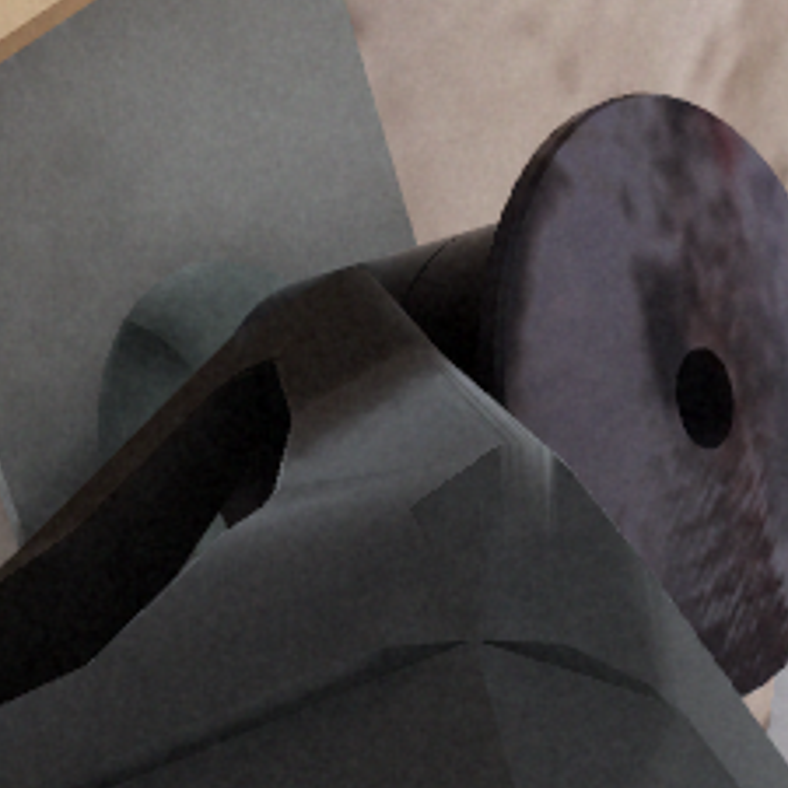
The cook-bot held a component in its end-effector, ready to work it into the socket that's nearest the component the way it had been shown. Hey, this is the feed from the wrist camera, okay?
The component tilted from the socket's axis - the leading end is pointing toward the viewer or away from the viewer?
away

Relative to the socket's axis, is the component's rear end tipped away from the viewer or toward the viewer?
toward

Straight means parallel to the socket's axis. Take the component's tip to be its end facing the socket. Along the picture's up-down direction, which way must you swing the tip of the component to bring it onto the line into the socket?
Downward

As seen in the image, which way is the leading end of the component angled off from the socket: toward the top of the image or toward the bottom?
top

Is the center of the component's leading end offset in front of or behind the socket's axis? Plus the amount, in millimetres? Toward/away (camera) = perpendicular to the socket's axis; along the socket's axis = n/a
5.5 mm behind

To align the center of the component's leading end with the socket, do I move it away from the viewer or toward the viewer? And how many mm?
5.5 mm toward
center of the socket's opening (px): [251, 440]
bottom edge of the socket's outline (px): [286, 618]
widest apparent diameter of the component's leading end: 341 px
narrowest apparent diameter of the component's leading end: 256 px
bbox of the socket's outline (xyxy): [98, 260, 378, 622]
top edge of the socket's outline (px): [216, 260]
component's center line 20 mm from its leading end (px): [481, 429]
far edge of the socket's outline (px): [373, 417]
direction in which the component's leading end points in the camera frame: [-0.66, 0.07, 0.74]
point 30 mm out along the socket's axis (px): [475, 394]
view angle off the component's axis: 42°
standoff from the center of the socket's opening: 6.7 mm
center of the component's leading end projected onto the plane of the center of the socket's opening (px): [294, 457]
